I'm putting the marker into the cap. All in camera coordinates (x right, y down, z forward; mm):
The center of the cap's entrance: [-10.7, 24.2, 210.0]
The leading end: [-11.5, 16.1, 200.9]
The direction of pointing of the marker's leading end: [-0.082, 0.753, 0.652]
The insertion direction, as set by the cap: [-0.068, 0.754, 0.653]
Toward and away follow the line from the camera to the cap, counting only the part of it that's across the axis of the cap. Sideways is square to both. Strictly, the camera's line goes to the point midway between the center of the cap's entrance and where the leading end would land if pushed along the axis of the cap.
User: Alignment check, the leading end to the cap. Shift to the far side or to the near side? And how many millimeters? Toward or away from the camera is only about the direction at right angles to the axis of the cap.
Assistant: 2 mm to the far side

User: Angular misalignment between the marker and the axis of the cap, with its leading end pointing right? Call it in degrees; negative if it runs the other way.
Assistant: -1

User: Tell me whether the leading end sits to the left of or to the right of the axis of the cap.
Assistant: Left
